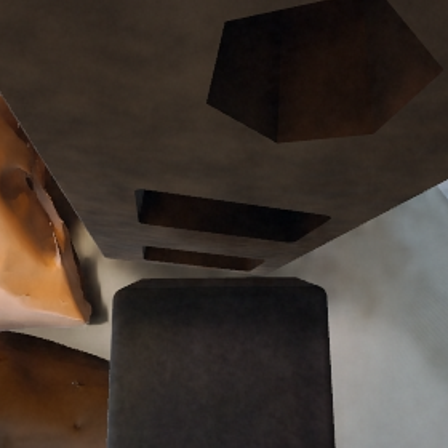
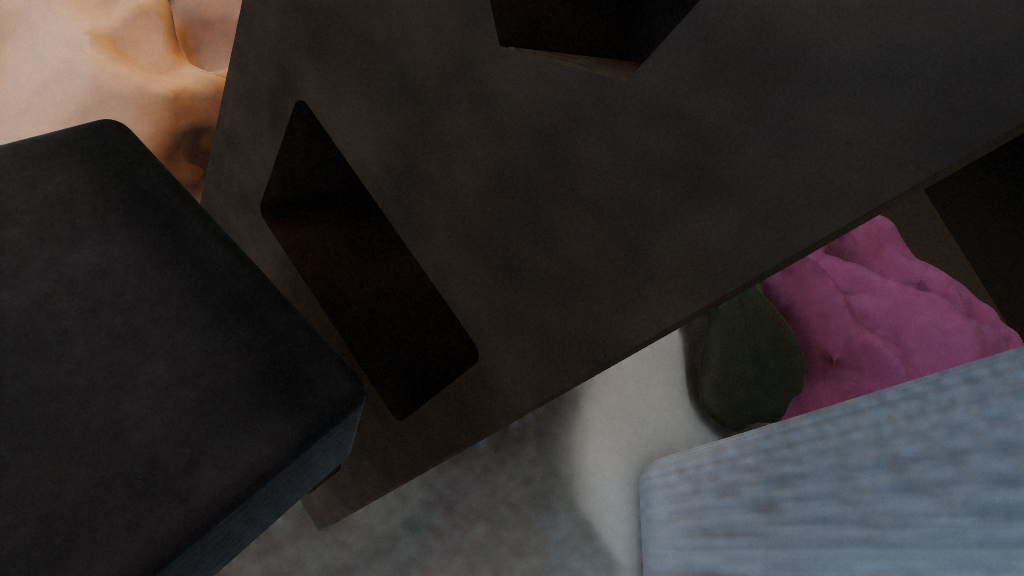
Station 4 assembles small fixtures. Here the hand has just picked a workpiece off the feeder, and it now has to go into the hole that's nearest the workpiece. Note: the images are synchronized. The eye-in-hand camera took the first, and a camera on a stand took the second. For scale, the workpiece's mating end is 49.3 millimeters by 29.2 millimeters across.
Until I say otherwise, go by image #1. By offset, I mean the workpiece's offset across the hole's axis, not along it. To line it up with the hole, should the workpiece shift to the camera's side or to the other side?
the other side
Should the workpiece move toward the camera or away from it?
away
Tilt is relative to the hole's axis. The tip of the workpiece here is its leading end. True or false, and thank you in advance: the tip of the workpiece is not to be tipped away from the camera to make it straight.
False
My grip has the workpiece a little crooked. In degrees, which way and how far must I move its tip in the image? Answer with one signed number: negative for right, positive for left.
-5°
